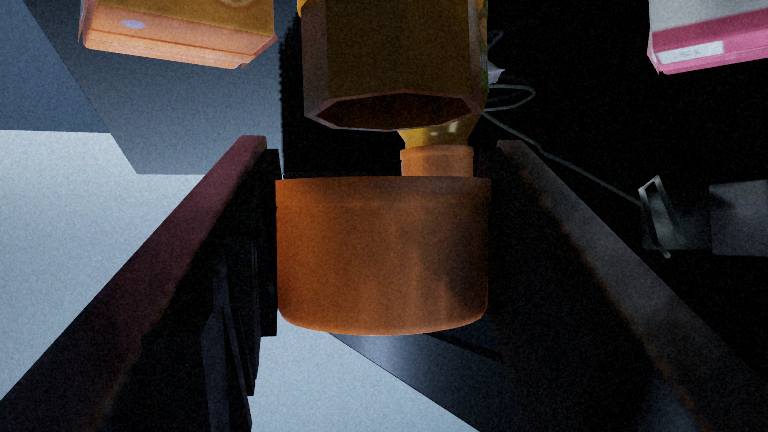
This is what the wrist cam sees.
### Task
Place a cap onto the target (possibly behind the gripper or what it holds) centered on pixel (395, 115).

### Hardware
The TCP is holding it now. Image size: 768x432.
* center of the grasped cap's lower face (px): (381, 181)
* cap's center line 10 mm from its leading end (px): (382, 250)
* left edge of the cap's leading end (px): (274, 182)
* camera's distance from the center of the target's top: 7.8 cm
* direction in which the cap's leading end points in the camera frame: [-0.01, -1.00, -0.03]
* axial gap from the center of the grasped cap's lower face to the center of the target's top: 9 mm
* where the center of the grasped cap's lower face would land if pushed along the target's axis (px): (379, 116)
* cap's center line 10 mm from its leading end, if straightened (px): (383, 250)
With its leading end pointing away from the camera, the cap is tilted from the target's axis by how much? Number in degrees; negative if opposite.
-3
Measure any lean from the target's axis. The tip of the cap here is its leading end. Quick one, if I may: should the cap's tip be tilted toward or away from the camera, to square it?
Away
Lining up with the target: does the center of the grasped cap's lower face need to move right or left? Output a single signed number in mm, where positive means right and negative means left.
2
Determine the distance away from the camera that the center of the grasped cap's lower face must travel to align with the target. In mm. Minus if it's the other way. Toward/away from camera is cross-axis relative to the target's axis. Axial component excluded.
0
